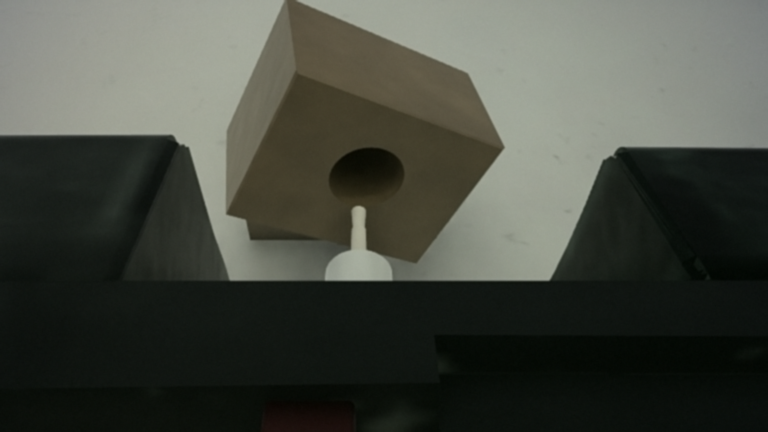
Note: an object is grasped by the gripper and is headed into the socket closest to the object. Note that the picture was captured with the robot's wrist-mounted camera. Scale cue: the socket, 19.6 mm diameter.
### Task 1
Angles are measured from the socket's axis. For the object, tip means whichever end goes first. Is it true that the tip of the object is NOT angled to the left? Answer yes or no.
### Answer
yes

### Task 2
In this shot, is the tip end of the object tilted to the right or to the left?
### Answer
It's tilted to the right.

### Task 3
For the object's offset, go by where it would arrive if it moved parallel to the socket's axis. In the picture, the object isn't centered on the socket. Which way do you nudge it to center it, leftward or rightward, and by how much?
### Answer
Rightward, 3.8 mm

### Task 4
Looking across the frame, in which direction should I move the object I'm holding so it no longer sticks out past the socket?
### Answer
To the right.

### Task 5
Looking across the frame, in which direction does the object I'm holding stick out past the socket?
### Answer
To the left.

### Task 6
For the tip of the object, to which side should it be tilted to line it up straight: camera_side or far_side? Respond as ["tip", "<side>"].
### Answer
["tip", "camera_side"]

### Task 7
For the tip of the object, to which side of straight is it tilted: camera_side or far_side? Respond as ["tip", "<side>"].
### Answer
["tip", "far_side"]

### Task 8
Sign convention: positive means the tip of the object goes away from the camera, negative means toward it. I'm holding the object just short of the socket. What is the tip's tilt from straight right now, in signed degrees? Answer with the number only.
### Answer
6

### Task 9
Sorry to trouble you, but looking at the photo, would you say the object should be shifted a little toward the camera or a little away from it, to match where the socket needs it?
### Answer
toward

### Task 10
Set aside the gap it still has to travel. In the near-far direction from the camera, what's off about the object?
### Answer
It's too far from the camera.

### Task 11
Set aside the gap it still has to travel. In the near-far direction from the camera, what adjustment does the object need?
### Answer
Move it nearer the camera.
